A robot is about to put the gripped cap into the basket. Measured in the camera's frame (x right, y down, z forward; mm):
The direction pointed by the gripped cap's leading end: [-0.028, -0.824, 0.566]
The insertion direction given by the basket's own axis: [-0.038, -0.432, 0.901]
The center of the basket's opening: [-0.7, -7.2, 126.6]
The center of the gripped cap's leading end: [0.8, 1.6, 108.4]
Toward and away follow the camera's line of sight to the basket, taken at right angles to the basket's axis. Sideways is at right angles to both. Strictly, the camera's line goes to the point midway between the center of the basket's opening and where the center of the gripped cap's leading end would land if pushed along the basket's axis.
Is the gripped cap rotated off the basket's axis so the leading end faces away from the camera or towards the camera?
towards
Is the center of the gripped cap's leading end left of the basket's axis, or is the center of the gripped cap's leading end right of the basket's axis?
right
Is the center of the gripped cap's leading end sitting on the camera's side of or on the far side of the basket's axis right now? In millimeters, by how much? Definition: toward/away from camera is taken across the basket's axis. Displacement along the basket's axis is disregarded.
0.1 mm to the far side
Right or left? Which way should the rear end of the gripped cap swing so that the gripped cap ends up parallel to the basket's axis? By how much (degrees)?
3 deg right
